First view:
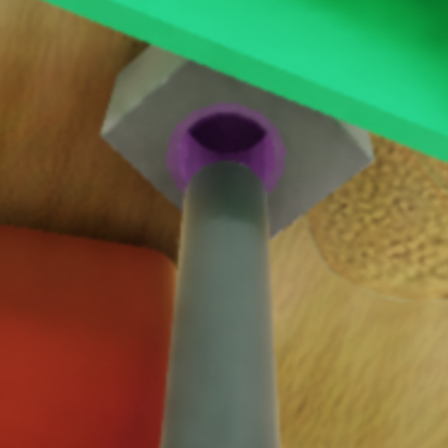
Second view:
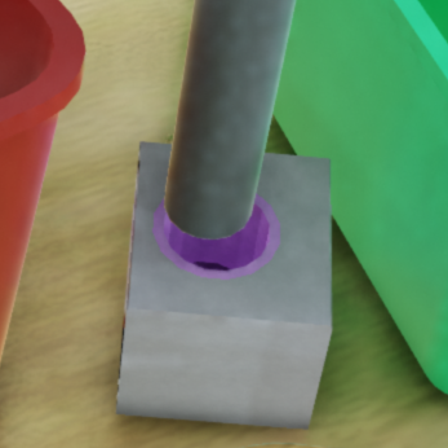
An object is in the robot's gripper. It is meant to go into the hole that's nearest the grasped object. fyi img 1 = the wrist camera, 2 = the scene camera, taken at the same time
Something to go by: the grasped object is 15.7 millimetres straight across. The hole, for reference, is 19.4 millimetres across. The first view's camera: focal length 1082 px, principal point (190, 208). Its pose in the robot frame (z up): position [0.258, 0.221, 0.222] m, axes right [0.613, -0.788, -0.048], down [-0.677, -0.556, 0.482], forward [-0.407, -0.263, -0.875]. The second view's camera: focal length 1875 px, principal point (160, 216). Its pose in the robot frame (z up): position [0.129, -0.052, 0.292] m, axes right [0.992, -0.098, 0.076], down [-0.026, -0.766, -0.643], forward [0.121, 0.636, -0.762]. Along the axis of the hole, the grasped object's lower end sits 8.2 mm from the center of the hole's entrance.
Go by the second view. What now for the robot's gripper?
Move the object 2.3 mm right and 3.1 mm to the far side. Then slide it straight in.

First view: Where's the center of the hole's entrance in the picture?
(226, 157)

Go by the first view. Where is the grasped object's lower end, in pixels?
(225, 194)

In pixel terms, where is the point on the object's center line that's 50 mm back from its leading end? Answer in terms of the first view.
(222, 340)

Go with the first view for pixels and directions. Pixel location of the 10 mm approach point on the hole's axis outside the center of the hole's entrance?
(225, 180)

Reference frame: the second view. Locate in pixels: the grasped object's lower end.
(206, 210)

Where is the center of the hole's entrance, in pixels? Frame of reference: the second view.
(216, 228)

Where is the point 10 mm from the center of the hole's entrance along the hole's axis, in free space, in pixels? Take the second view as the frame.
(222, 192)

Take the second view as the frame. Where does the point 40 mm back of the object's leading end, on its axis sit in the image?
(235, 50)

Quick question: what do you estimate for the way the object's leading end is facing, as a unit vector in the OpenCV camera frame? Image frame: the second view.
[-0.10, 0.65, 0.75]

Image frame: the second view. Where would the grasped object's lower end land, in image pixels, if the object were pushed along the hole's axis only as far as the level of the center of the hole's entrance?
(202, 239)

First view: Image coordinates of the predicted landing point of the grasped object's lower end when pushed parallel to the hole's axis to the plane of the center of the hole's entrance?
(226, 174)

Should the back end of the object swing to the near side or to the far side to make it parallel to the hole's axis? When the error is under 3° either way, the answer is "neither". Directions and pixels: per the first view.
neither

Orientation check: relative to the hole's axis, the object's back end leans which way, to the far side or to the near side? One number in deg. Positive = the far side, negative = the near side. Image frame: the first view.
-1
